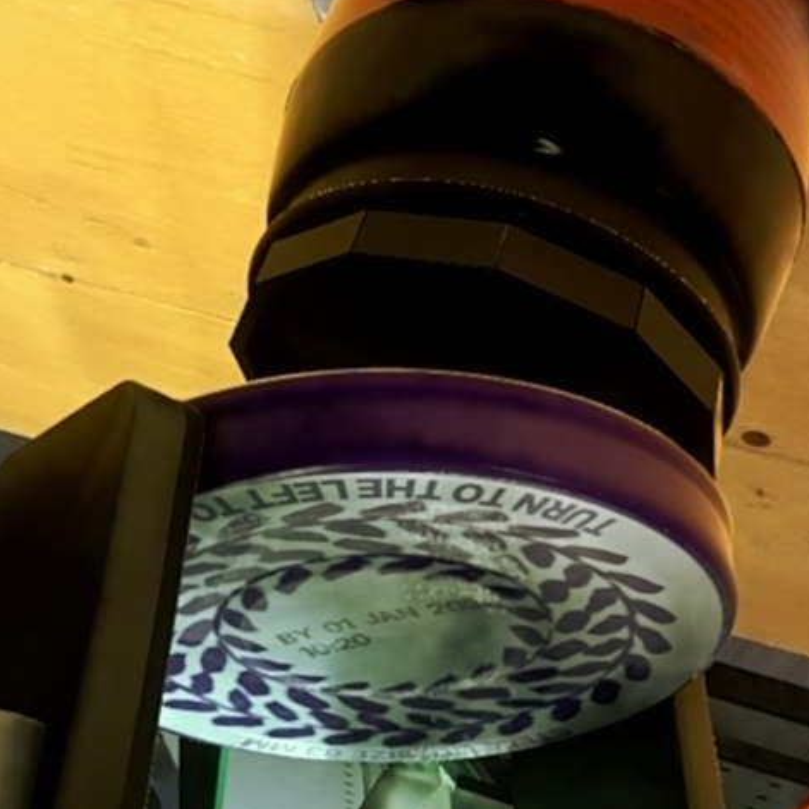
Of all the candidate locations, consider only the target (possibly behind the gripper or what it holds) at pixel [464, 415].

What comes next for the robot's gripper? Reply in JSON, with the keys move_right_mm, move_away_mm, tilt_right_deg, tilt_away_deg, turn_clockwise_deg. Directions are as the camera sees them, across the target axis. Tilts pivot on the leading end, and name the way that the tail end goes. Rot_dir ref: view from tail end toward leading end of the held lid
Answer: {"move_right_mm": 3.5, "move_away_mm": 11.6, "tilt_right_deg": -17, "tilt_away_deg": 5, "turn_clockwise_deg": 0}
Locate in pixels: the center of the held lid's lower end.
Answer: [383, 563]
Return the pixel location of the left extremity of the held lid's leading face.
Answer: [33, 544]
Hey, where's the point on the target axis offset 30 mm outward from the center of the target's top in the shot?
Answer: [390, 662]
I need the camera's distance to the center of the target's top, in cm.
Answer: 14.5 cm
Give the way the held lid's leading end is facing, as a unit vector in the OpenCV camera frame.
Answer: [-0.01, -0.73, 0.68]
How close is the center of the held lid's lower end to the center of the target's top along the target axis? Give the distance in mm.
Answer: 24.9 mm
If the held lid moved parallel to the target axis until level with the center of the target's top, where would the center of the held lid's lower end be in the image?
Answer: [450, 356]
